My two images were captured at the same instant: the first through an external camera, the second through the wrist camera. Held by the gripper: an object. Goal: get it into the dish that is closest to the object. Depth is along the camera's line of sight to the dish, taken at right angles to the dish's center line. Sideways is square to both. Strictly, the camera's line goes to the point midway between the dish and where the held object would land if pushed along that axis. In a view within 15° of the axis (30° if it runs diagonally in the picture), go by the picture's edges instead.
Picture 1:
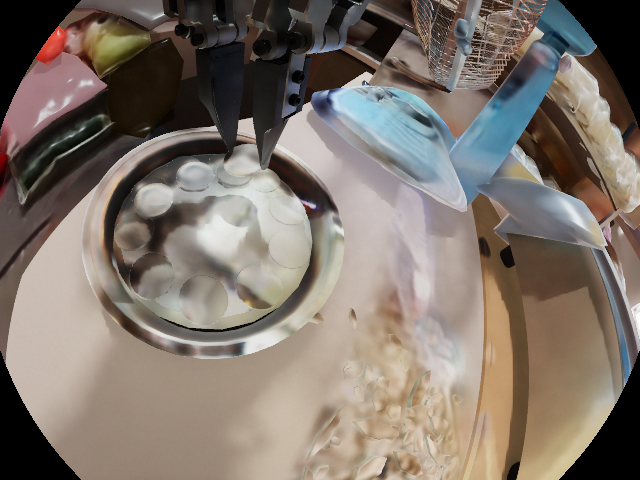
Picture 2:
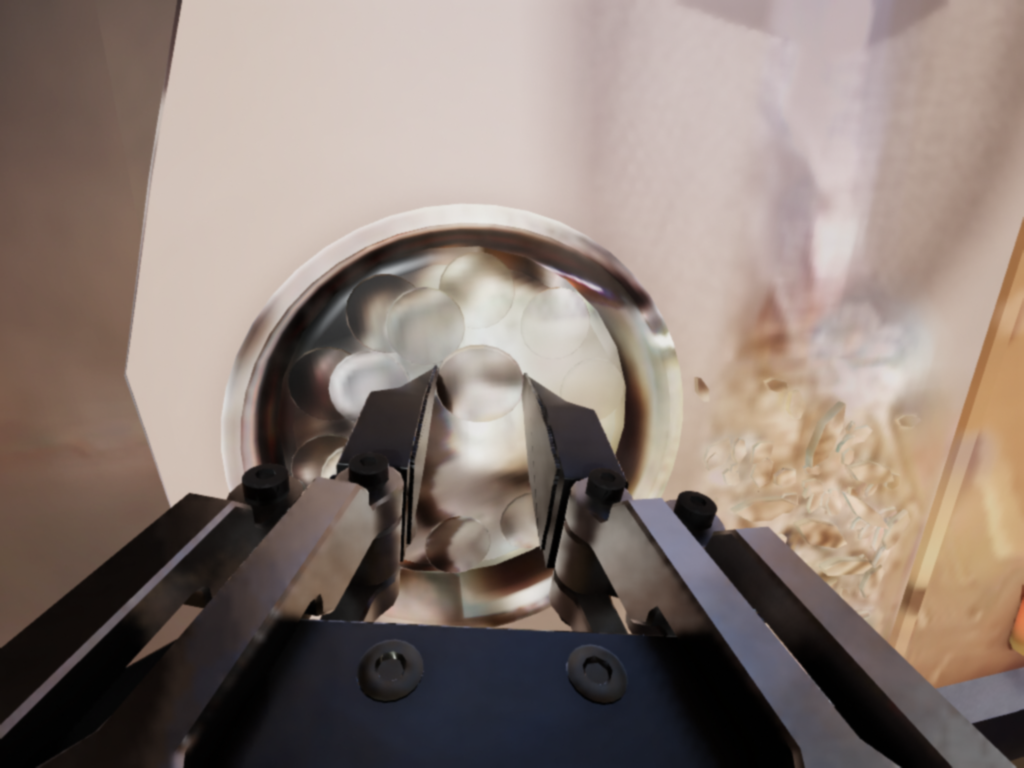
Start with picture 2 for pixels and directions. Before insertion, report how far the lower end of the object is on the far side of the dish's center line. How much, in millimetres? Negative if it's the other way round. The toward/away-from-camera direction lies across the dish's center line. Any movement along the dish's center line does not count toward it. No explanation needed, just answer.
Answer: -24.5

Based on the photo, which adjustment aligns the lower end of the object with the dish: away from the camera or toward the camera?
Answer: Away

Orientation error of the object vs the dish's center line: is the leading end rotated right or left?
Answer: Right

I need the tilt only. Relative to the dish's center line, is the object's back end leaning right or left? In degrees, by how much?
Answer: Left, 14°

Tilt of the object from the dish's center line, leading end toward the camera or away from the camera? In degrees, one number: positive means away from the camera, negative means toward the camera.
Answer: -9

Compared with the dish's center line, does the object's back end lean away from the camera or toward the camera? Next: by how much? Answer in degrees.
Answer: Away, 9°
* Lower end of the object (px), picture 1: (245, 160)
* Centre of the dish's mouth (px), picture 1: (214, 205)
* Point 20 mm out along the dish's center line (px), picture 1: (216, 177)
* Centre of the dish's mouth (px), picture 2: (476, 447)
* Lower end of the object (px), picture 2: (479, 383)
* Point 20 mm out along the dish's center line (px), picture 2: (487, 475)
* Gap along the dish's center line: 13.6 mm
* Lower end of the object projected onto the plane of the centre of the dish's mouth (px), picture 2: (472, 370)
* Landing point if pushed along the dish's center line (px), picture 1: (241, 178)
